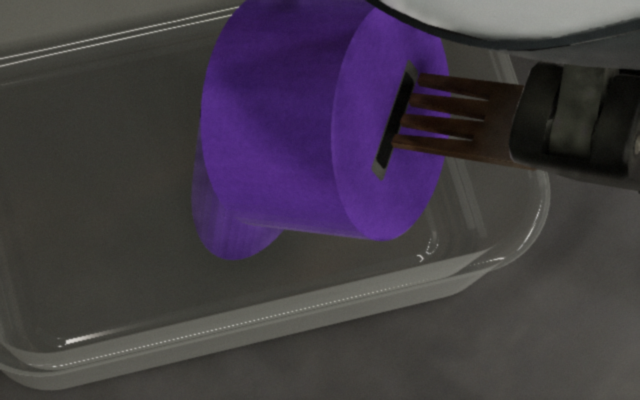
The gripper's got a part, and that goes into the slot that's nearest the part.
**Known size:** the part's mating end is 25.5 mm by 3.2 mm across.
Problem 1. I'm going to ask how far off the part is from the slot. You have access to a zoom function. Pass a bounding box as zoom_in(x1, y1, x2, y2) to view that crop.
zoom_in(320, 0, 520, 200)
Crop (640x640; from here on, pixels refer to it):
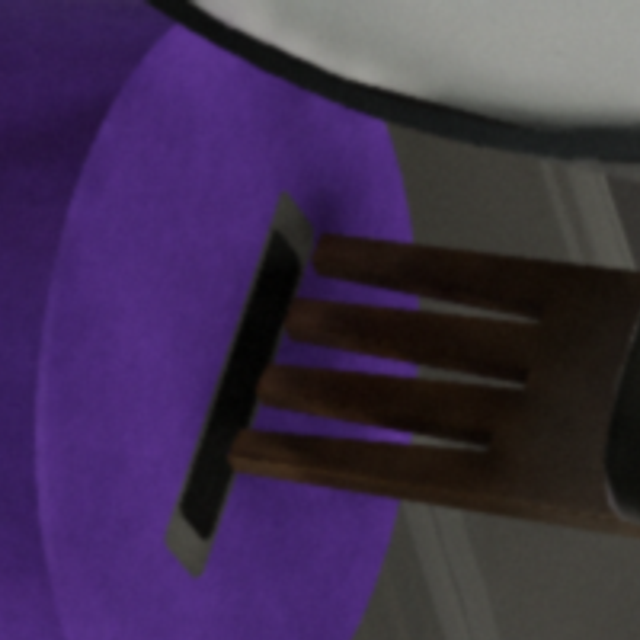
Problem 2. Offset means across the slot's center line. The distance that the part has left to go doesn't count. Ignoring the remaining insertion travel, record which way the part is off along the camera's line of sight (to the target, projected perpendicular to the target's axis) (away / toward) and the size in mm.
Toward, 2.5 mm
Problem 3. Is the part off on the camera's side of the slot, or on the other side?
the camera's side
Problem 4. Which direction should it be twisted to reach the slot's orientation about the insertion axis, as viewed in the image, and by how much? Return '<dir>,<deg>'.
counterclockwise,7
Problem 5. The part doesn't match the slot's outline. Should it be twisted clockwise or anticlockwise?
anticlockwise
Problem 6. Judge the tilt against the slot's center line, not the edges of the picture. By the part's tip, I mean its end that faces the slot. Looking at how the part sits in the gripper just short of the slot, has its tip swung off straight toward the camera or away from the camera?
Its tip has swung 3° toward the camera.
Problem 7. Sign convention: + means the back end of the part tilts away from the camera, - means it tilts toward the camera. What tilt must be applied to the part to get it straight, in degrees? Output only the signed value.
-3
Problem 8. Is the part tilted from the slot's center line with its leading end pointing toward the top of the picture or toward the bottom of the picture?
up
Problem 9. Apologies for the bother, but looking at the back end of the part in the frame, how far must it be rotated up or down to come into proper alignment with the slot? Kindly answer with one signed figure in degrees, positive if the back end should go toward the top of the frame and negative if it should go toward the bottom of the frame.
+3°
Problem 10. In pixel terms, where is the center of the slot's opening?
(241, 384)
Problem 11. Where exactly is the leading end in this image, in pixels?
(276, 350)
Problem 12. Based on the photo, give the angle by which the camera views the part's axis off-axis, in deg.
65 degrees
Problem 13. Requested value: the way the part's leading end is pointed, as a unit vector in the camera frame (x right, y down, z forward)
[-0.88, -0.15, 0.46]
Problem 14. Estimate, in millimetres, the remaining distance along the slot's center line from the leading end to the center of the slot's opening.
4.5 mm
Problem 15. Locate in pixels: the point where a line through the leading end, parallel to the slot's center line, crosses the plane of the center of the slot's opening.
(231, 347)
